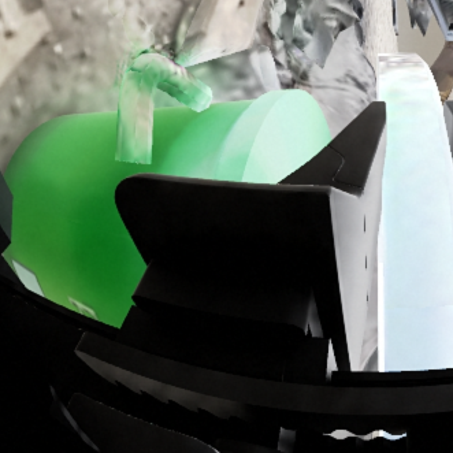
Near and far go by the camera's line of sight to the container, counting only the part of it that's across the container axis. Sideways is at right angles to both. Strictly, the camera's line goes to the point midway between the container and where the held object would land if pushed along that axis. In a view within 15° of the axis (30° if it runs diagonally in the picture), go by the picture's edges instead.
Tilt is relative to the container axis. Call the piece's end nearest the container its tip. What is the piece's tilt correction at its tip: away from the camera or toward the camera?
The tip needs 7° away from the camera.
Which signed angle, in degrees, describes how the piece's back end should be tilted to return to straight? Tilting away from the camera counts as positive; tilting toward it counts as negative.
-7°
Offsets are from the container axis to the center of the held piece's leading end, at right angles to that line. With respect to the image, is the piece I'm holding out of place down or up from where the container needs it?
down
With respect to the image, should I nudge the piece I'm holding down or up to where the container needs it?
up
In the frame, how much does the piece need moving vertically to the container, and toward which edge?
8 mm, toward the top edge
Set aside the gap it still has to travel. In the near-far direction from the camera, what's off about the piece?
It's too near the camera.
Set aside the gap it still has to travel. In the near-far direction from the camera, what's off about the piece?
It's too near the camera.
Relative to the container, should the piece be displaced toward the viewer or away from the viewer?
Away from the viewer
